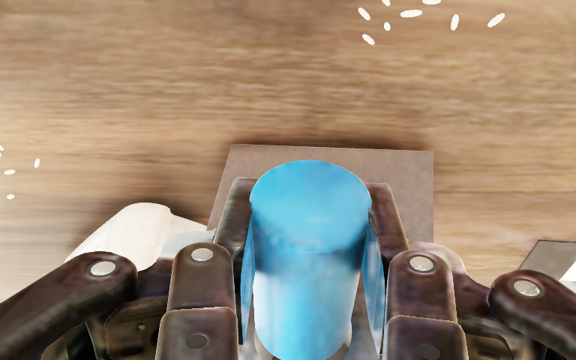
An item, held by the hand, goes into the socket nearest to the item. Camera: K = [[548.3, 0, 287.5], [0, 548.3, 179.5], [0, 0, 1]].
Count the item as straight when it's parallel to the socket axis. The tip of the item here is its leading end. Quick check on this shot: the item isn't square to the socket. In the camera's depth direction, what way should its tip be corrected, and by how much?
Away from the camera, 3°

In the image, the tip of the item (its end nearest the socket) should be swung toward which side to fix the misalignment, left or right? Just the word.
right

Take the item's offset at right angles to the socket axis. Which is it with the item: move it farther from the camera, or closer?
Move it closer to the camera, 2 mm.
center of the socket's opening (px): (302, 330)
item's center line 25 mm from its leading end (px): (305, 278)
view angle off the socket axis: 24°
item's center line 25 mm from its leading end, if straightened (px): (293, 284)
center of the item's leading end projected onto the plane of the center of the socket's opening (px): (303, 325)
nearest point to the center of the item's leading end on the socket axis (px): (301, 326)
